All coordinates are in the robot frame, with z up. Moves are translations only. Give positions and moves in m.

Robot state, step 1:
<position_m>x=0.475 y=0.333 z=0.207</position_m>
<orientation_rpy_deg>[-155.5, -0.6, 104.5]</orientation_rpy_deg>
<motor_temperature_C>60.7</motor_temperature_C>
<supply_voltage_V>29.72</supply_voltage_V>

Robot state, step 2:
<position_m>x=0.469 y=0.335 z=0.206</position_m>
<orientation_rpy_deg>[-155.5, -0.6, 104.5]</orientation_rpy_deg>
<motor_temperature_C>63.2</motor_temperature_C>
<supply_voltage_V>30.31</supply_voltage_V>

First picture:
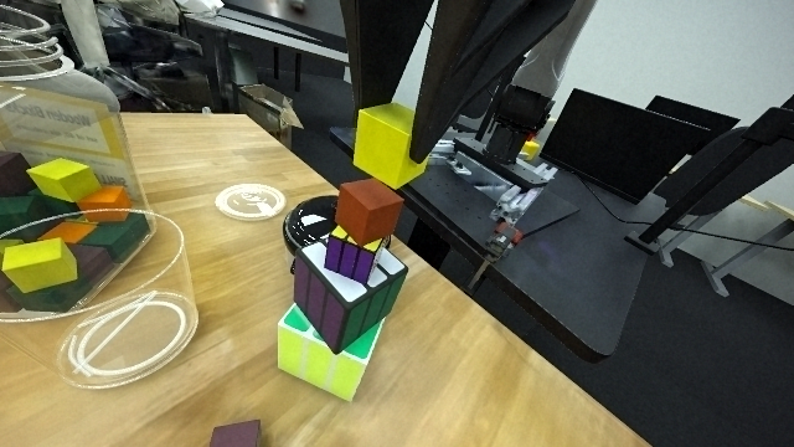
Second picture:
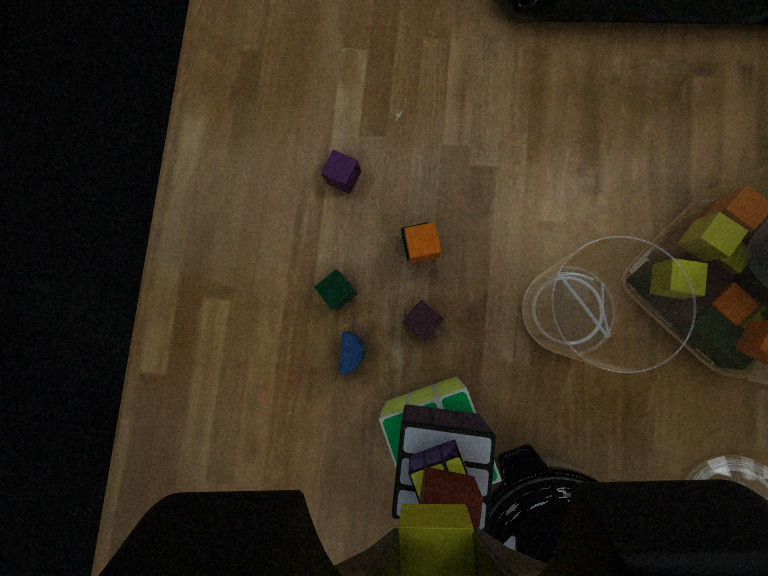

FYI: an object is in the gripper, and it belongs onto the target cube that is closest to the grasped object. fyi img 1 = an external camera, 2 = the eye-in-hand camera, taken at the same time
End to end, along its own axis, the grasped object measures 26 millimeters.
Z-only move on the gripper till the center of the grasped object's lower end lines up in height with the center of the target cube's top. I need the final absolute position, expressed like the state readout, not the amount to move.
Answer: x=0.469 y=0.335 z=0.188
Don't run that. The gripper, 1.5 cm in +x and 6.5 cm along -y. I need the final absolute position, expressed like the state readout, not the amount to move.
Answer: x=0.484 y=0.270 z=0.206
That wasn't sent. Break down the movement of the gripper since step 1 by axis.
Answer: x=-0.006 y=0.002 z=-0.001
